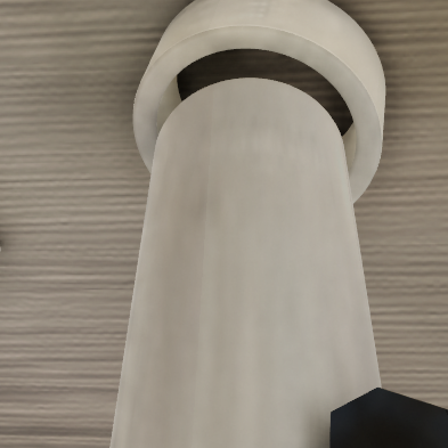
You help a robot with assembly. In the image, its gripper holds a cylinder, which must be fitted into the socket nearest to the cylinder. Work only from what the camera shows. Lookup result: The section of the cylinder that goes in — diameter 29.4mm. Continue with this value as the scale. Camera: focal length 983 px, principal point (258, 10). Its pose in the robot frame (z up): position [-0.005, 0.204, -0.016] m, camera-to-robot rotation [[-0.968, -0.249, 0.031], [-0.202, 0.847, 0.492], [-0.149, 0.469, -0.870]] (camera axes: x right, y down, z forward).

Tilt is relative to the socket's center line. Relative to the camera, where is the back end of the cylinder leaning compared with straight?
Toward the camera

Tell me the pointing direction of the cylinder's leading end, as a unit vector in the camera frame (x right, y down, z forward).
[-0.01, -0.44, 0.90]

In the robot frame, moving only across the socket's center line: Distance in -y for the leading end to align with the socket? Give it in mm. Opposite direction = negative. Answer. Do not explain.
-1.6

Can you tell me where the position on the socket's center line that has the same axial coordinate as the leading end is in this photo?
(247, 164)

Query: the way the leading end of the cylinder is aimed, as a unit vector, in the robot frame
[0.15, 0.07, -0.99]

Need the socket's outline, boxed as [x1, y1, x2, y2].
[156, 50, 355, 216]

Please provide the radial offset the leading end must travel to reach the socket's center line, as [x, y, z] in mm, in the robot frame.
[0.1, 1.6, 0.0]

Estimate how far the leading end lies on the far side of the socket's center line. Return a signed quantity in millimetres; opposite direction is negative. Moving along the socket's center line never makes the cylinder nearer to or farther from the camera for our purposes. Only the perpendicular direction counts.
-1.6

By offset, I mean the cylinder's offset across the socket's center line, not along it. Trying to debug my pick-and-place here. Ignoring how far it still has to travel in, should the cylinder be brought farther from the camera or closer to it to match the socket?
Farther

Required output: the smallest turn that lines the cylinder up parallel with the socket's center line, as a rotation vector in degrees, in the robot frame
[-4, 9, 0]

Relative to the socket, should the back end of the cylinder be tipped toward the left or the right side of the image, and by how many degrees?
Toward the left side, 9 degrees

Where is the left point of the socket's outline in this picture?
(156, 111)

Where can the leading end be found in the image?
(249, 156)

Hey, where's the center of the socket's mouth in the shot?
(254, 137)

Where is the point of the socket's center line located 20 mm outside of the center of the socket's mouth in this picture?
(233, 217)

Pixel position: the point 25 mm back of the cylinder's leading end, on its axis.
(250, 265)

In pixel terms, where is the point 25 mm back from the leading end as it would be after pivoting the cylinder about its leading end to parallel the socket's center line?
(220, 269)

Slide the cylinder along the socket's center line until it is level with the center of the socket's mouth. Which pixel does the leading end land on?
(256, 129)
